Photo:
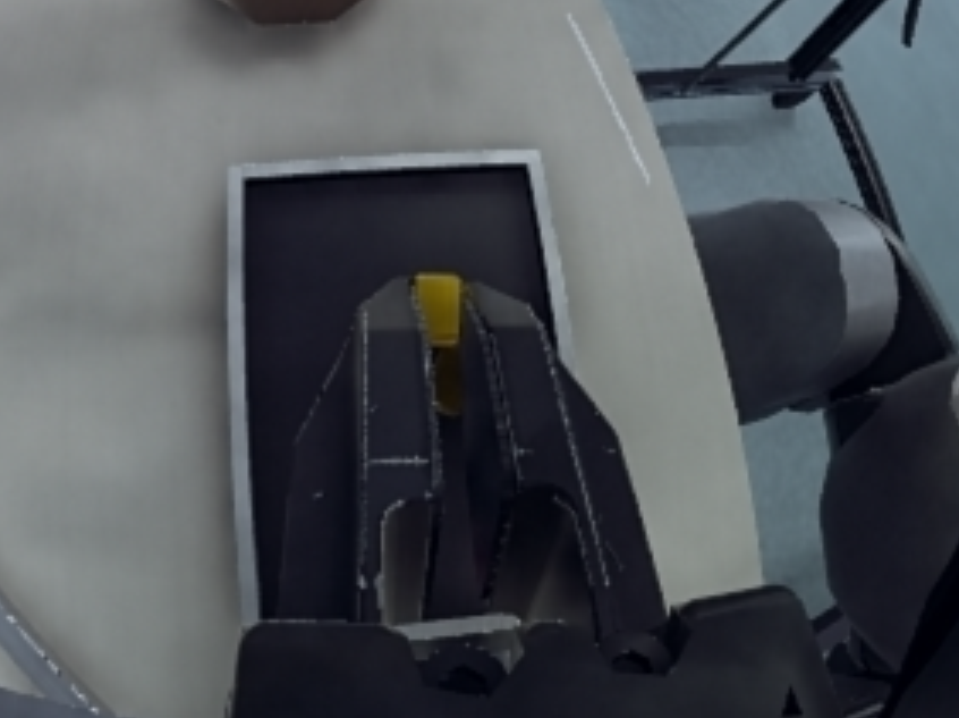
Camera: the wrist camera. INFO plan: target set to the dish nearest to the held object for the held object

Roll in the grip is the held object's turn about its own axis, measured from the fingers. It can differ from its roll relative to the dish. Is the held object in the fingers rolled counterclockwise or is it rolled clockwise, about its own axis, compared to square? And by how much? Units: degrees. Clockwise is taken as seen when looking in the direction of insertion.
0°
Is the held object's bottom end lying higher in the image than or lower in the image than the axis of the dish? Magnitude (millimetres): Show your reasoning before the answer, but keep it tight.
Lower end at [434, 314], dish at [406, 384]
Gap along the axis ≈ 5.4 mm
Pushed straight in, it lands at [431, 322]
Its miss has a component of 62.0 px up in the image
Scale that way ≈ 5.43 px/mm
Offset = 62.0 / 5.43 = 11.4 mm
Answer: Higher, 11.4 mm
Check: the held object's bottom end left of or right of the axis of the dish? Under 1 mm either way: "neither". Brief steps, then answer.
Lower end at [434, 314], dish at [406, 384]
Gap along the axis ≈ 5.4 mm
Pushed straight in, it lands at [431, 322]
Its miss has a component of 25.8 px right
Scale that way ≈ 5.51 px/mm
Offset = 25.8 / 5.51 = 4.7 mm
Answer: Right
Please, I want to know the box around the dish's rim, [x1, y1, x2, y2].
[240, 161, 584, 633]
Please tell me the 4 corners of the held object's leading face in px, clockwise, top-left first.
[411, 283], [456, 283], [458, 345], [412, 346]
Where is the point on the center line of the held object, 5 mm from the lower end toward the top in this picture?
[436, 309]
